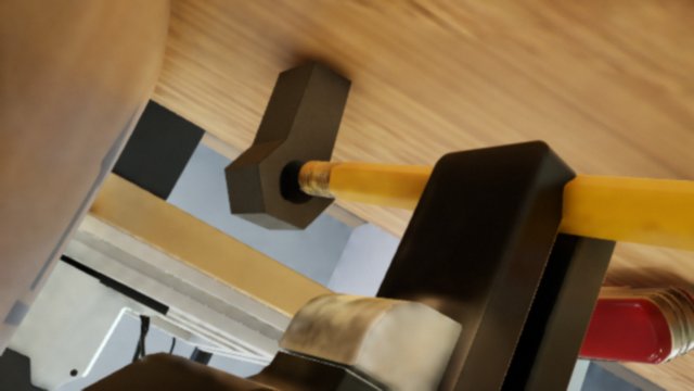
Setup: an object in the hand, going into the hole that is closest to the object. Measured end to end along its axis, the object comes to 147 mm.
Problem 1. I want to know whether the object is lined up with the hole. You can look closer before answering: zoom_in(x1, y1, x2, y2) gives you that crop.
zoom_in(220, 100, 430, 310)
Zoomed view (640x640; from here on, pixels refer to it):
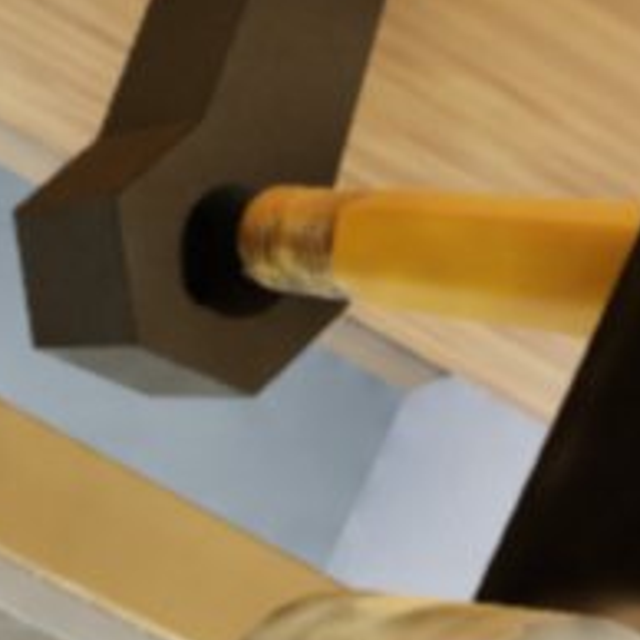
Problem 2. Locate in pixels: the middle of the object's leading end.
(281, 239)
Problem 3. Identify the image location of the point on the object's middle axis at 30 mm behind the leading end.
(521, 263)
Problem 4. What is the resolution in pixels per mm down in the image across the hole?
13.1
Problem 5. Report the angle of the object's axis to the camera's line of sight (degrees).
28 deg
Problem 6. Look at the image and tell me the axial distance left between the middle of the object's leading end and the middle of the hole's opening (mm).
14.8 mm
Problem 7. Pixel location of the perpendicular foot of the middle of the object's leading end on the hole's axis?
(341, 243)
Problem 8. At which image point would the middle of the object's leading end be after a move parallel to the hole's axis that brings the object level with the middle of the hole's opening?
(180, 249)
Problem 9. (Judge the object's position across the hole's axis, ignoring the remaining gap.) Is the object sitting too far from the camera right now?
No
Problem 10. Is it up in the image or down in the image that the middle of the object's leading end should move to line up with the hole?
Down
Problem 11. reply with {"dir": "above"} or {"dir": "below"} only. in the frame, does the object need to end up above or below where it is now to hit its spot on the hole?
{"dir": "below"}
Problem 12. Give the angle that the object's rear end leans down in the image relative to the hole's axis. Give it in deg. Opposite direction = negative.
5
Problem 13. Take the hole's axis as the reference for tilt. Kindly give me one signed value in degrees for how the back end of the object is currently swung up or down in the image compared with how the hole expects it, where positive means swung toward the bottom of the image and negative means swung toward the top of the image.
+5°
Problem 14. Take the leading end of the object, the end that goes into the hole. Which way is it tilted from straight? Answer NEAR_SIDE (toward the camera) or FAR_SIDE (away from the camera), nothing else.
FAR_SIDE
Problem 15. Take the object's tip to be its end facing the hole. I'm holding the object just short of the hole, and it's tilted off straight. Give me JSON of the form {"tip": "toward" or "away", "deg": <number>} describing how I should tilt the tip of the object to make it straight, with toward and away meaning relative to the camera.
{"tip": "toward", "deg": 4}
